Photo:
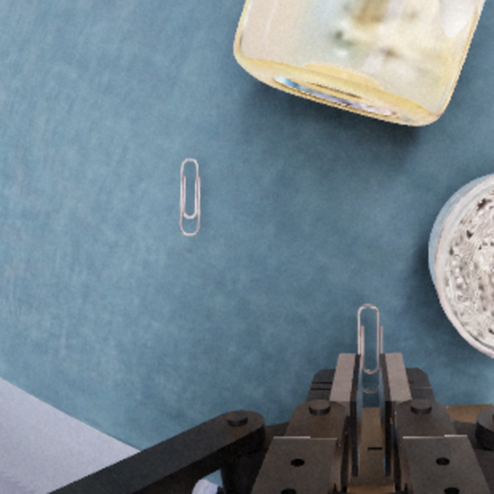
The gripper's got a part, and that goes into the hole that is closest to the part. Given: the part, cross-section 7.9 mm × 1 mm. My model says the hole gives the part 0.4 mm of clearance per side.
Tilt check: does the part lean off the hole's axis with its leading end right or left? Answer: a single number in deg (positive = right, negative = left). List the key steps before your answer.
Leading end at [370, 392]
20 mm back along its center line: [370, 331]
If it were straight, that would be at [369, 333]
The difference has a component of 0.3 px right
At about 3.28 px/mm, that's 0.3 / 3.28 = 0.1 mm
Its rear end leans asin(0.1 / 20) = 0° that way
=> 0
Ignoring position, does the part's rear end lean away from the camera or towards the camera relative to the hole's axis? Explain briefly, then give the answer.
If it were straight, the part would be seen about 65° from end-on
It's seen about 70° from end-on
Its rear end leans 70 - 65 = 5° away from the camera, so its leading end points towards the camera
=> Away
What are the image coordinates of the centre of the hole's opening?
[379, 448]
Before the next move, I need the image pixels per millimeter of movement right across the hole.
3.0
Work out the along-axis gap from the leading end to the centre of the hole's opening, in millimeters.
20.4
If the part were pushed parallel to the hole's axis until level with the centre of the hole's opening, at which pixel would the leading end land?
[371, 447]
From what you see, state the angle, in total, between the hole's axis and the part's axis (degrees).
5
